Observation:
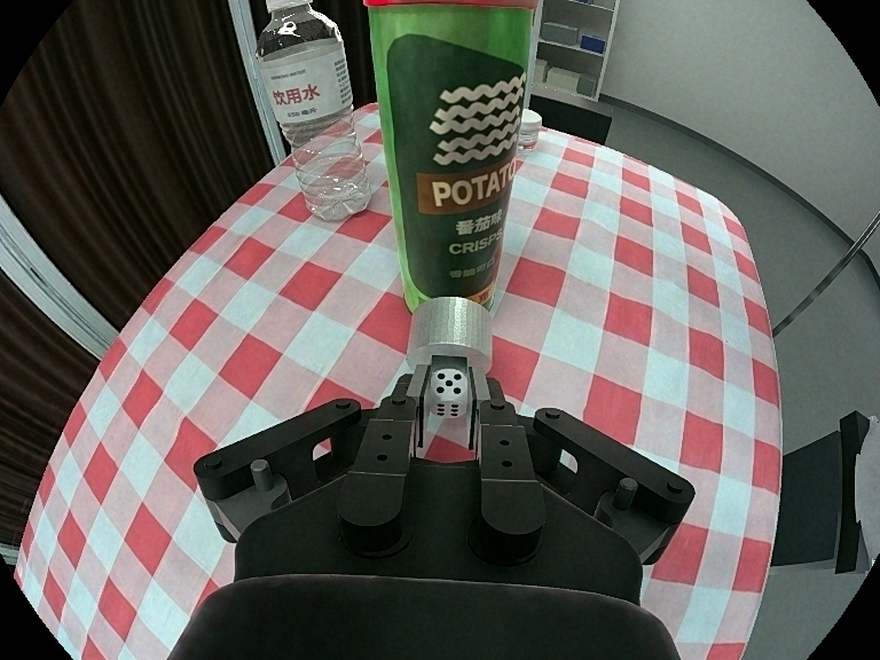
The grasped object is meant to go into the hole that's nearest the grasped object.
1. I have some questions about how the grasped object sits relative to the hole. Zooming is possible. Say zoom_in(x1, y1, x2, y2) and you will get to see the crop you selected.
zoom_in(400, 330, 520, 450)
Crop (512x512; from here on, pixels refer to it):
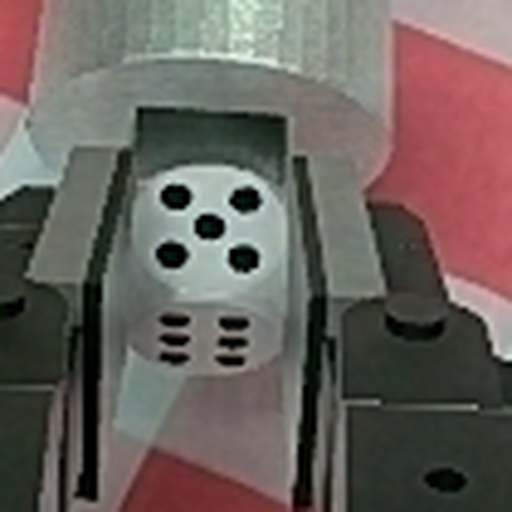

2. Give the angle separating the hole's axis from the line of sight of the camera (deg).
63.4

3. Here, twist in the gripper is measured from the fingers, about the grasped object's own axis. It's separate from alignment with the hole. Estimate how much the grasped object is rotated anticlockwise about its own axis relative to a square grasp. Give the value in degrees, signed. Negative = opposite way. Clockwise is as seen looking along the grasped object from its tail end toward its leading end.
-0.2

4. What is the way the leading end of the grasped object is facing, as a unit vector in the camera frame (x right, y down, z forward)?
[0.06, -0.74, 0.67]

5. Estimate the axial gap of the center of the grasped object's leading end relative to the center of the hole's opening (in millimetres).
8.0

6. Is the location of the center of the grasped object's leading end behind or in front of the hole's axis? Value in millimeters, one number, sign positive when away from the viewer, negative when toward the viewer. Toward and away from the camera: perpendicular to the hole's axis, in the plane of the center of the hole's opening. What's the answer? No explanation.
-1.7

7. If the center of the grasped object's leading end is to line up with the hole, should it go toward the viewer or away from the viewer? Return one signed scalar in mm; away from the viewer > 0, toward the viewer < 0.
1.7

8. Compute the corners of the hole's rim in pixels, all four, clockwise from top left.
[124, 104], [296, 115], [284, 188], [128, 178]

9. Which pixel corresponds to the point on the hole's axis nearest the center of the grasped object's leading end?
[204, 211]

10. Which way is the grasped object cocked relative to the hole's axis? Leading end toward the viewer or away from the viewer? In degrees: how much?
10.0° away

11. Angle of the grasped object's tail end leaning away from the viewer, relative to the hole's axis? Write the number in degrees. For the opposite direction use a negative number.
-10.0

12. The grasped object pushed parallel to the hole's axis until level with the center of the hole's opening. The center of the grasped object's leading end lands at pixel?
[215, 142]

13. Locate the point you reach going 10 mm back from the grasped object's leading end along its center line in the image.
[206, 280]

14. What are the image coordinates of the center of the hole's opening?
[208, 148]

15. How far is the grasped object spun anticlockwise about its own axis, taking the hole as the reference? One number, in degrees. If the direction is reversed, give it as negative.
0.3
